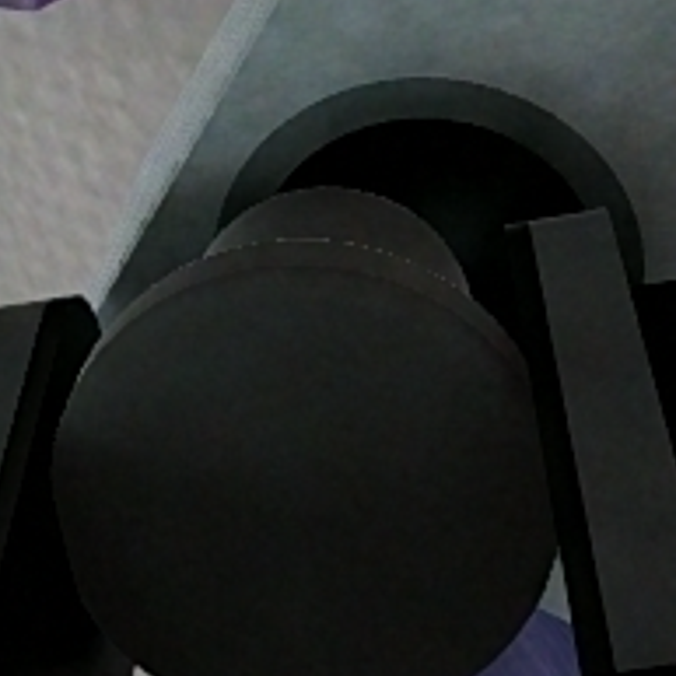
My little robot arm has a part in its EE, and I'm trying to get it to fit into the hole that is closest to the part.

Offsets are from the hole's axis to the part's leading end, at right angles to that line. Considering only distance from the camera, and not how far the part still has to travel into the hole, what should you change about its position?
Move it closer to the camera
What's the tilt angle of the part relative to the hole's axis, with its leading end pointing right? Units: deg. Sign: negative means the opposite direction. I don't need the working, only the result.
-1
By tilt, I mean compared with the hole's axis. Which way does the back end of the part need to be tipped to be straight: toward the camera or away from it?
The back end needs to be tipped away from the camera.
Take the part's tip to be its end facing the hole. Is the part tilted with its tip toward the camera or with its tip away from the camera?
It's tilted 8° with its tip away from the camera.
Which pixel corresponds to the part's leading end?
(331, 314)
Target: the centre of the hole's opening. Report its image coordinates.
(426, 273)
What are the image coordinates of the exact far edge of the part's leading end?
(319, 441)
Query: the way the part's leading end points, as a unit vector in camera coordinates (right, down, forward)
[0.06, -0.25, 0.97]
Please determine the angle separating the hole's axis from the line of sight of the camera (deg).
31
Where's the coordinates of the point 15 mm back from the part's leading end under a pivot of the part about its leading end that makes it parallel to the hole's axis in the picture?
(312, 438)
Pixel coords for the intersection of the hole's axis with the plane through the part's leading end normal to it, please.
(425, 287)
